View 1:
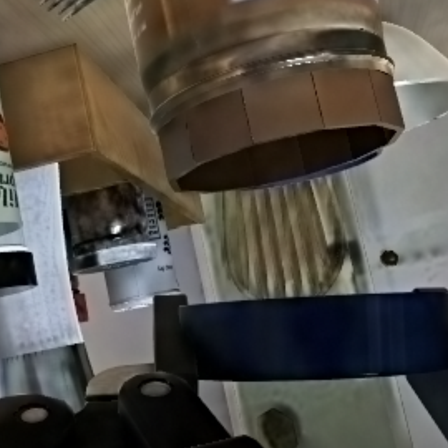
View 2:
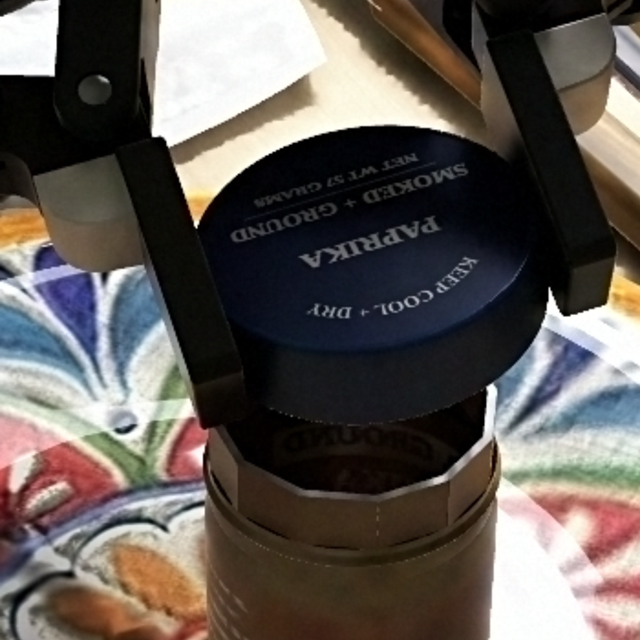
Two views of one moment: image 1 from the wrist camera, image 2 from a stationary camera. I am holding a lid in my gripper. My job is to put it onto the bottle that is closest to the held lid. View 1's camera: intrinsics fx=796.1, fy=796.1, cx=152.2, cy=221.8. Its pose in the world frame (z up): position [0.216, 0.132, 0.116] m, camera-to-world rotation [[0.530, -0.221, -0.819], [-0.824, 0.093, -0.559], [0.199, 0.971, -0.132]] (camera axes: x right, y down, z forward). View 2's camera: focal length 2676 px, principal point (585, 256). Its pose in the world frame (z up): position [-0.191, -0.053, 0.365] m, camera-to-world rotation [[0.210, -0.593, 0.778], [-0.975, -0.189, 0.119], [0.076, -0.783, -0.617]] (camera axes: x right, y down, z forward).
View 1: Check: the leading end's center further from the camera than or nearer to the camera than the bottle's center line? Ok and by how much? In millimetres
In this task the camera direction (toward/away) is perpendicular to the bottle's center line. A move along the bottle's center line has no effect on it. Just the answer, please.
8 mm further
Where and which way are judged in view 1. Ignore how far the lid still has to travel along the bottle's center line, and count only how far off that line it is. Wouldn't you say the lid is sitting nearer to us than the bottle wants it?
No
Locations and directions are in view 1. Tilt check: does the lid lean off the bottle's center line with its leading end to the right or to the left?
right
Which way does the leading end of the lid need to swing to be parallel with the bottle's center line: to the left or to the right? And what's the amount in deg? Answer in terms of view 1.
9° left
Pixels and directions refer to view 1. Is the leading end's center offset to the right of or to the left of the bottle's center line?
left
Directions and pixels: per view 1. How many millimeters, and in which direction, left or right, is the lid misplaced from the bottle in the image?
1 mm, left
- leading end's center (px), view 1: (309, 300)
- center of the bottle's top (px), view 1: (283, 163)
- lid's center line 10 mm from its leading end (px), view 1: (313, 352)
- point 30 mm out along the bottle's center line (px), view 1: (320, 321)
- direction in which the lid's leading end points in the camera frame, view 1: [-0.05, -0.99, 0.13]
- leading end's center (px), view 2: (376, 301)
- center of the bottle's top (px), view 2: (354, 402)
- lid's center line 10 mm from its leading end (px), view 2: (368, 250)
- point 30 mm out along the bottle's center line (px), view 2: (358, 249)
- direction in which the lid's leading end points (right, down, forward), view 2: [0.07, 0.75, 0.66]
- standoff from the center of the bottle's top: 26 mm
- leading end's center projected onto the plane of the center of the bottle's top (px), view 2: (371, 433)
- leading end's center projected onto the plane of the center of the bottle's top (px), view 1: (280, 171)
